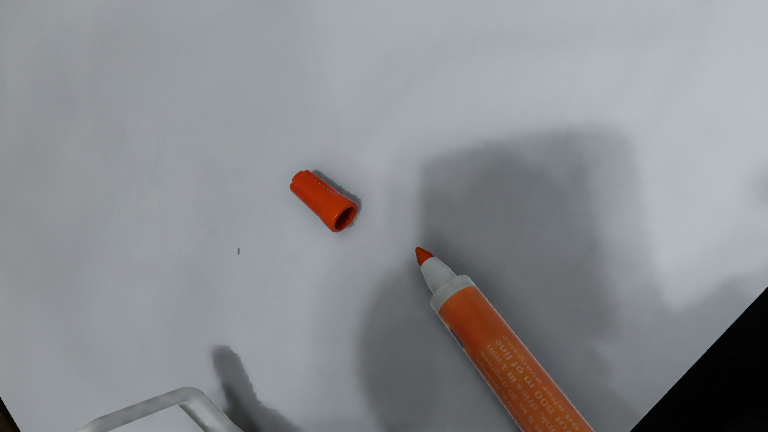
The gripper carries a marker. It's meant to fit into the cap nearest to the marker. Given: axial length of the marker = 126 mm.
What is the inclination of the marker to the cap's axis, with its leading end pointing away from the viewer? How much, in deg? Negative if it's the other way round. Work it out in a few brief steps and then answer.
If it were straight, the marker would be seen about 74° from end-on
It's seen about 60° from end-on
Its tail end leans 74 - 60 = 14° toward the viewer, so its leading end points away from the viewer
Final answer: 14
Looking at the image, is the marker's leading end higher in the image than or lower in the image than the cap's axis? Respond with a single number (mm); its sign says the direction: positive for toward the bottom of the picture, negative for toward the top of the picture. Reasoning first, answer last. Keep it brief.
Leading end at (416, 247), cap at (345, 218)
Gap along the axis ≈ 31.1 mm
Pushed straight in, it lands at (357, 200)
Its miss has a component of 21.7 px toward the top of the picture
Scale that way ≈ 2.51 px/mm
Offset = 21.7 / 2.51 = 8.6 mm
Final answer: -8.6
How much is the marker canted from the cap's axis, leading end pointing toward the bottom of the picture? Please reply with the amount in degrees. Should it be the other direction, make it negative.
-12
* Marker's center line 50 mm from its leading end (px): (501, 358)
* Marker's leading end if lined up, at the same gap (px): (402, 266)
